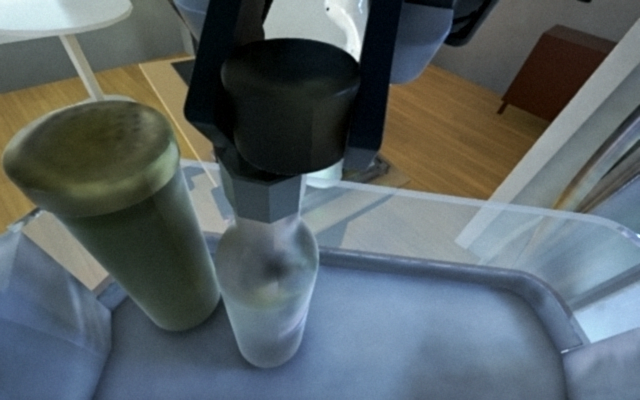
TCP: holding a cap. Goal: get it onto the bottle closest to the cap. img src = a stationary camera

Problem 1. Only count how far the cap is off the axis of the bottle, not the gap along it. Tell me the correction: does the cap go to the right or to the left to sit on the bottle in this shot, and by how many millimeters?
To the left, 8 millimeters

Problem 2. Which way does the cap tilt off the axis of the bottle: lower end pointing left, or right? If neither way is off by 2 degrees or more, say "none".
right

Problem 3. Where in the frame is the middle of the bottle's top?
(265, 153)

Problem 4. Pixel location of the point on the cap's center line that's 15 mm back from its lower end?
(294, 83)

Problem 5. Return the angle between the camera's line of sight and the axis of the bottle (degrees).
50

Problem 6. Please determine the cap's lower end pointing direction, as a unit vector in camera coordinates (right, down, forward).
[-0.06, 0.66, 0.75]

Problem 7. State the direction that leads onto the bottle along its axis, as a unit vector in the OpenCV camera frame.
[-0.12, 0.65, 0.75]

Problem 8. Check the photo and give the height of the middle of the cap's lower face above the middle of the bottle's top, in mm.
6

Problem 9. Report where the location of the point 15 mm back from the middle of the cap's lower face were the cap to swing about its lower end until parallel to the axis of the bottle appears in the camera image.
(298, 83)

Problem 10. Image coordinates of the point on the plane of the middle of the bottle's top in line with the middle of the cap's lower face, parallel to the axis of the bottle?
(293, 155)

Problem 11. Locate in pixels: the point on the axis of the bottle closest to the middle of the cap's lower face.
(264, 134)
